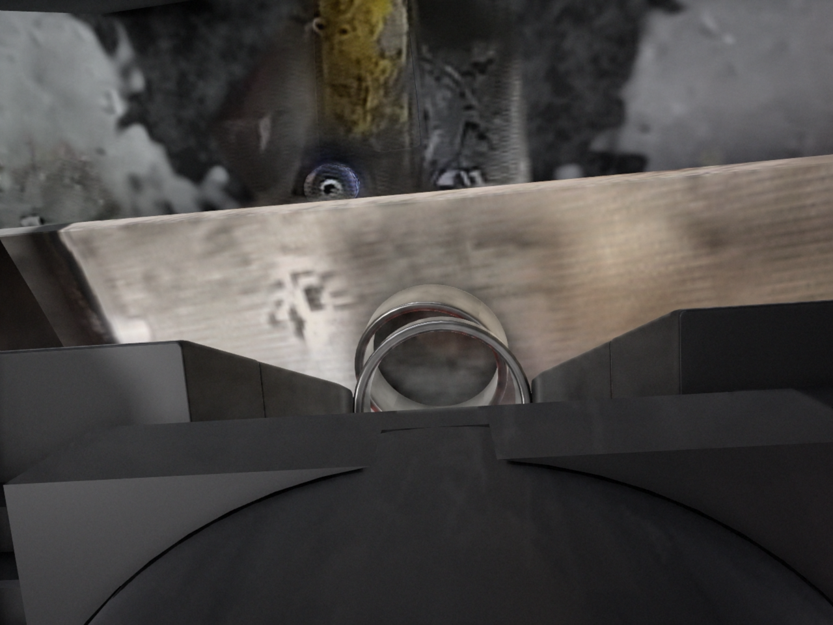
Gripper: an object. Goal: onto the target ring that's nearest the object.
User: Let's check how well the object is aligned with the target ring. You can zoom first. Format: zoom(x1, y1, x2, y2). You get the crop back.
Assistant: zoom(260, 220, 630, 590)
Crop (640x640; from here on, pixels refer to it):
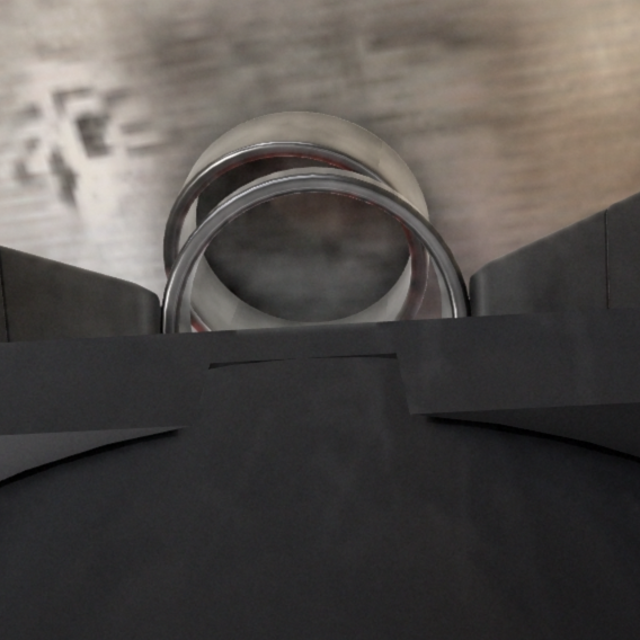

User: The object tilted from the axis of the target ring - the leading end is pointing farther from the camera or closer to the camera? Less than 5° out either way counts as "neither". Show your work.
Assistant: Leading end at (315, 310)
10 mm back along its center line: (315, 325)
If it were straight, that would be at (306, 352)
The difference has a component of 24.6 px closer to the camera
At about 6.88 px/mm, that's 24.6 / 6.88 = 3.6 mm
Its tail end leans asin(3.6 / 10) = 21° that way, so its leading end points farther from the camera
Answer: Farther

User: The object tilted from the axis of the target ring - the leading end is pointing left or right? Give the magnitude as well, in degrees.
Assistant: Left, 2°
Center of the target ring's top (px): (292, 265)
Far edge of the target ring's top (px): (266, 374)
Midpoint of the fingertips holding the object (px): (324, 316)
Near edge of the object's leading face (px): (348, 170)
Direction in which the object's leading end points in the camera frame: [0.04, -0.06, 1.00]
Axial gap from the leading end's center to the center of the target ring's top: 11.5 mm
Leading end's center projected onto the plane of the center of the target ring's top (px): (324, 268)
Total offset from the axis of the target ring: 4.6 mm
